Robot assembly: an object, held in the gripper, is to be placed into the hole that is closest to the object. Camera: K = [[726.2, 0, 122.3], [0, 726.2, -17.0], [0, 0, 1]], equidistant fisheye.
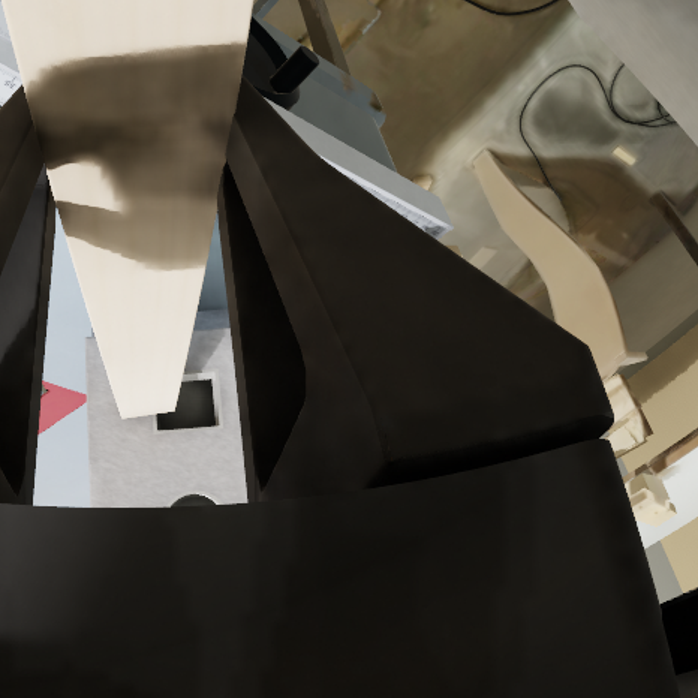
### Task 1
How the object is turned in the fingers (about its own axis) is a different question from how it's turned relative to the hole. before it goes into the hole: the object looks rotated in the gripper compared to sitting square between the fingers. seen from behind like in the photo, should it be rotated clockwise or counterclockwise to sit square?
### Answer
clockwise

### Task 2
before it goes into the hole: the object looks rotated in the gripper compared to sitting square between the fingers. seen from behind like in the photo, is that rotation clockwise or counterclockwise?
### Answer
counterclockwise

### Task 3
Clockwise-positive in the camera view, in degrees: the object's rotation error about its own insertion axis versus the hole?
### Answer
-6°

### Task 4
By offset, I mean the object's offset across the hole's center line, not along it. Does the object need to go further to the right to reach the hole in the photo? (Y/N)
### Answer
Y

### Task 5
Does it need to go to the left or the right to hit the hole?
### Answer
right

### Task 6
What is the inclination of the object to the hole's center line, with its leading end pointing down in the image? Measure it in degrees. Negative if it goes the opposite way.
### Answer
1

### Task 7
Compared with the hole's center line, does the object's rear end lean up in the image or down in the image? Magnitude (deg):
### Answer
1° up

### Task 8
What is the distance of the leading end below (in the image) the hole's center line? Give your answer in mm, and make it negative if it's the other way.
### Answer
-5.3

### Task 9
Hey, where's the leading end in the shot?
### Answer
(144, 392)

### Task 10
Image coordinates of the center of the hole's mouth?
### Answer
(186, 401)

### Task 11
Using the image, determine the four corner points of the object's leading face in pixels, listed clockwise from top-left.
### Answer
(114, 373), (167, 365), (175, 411), (121, 419)

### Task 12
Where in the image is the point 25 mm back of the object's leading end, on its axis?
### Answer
(144, 383)

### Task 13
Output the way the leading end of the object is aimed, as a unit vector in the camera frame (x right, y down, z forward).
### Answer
[0.04, 0.66, 0.75]

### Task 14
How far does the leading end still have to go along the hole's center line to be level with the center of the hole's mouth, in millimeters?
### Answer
Unclear when looking along the axis: about 0 to 19 mm. A look from the side would help.

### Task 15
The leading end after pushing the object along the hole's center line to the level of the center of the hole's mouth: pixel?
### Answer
(144, 392)

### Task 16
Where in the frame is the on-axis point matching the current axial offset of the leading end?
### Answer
(186, 401)
